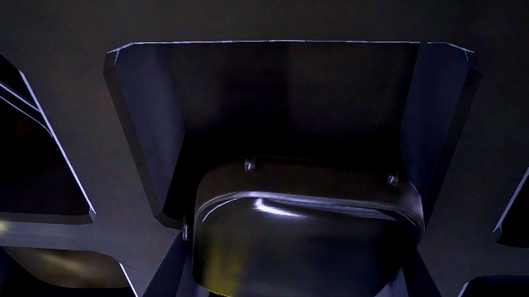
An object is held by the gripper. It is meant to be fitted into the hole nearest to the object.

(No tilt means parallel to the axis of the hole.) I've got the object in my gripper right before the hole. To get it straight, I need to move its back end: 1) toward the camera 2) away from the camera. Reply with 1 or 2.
1
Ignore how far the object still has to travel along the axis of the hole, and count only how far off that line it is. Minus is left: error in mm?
3 mm
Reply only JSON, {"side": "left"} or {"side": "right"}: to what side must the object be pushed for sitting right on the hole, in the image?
{"side": "left"}
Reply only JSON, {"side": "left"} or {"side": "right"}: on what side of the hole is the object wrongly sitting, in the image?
{"side": "right"}
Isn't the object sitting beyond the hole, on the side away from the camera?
Yes
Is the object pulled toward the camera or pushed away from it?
pushed
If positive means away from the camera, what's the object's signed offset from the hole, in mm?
+10 mm
